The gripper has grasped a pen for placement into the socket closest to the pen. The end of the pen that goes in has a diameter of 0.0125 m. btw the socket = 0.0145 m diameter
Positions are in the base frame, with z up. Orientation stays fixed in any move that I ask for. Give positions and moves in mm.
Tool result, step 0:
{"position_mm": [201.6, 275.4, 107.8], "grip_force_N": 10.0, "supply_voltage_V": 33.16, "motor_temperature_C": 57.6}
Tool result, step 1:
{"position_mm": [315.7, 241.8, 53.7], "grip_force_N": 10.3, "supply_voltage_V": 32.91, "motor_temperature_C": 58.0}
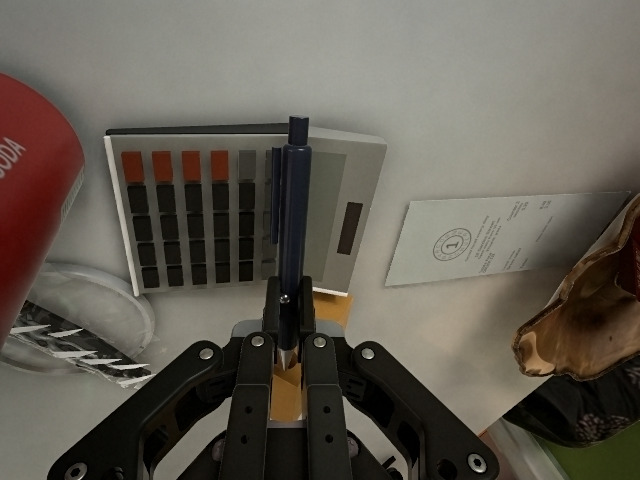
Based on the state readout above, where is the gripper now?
[315.7, 241.8, 53.7]

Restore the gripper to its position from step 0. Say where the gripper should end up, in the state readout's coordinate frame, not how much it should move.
[201.6, 275.4, 107.8]
